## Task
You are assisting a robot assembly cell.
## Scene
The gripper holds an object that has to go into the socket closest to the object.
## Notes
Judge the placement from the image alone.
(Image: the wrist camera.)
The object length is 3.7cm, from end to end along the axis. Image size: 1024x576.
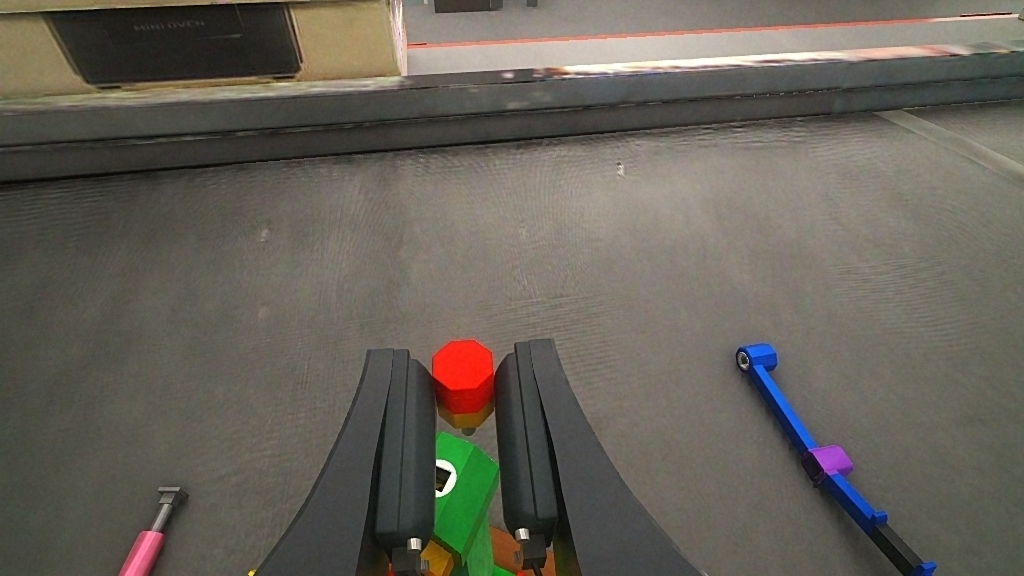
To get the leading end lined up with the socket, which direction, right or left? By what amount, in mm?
12.6 mm left
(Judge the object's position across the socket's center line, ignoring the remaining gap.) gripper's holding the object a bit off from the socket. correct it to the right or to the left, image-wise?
to the left
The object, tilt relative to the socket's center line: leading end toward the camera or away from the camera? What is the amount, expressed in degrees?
1.5 degrees away
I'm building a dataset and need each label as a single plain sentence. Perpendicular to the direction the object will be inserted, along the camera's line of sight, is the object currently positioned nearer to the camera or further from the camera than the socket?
It is positioned further from the camera.
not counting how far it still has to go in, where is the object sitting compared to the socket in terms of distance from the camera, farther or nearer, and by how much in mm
farther, 3.6 mm
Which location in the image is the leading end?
[468, 431]
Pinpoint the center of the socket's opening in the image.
[437, 477]
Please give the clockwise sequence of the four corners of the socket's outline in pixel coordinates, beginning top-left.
[433, 465], [450, 472], [441, 490], [423, 483]
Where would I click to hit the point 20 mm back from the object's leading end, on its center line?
[465, 397]
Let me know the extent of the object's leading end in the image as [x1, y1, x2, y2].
[461, 424, 475, 438]
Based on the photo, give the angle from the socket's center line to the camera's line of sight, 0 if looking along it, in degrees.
25.4
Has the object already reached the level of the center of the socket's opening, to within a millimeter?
no
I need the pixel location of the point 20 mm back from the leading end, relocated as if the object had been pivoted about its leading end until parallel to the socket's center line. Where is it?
[464, 396]
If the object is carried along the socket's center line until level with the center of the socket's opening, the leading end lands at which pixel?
[471, 459]
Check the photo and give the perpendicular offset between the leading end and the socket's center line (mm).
13.1
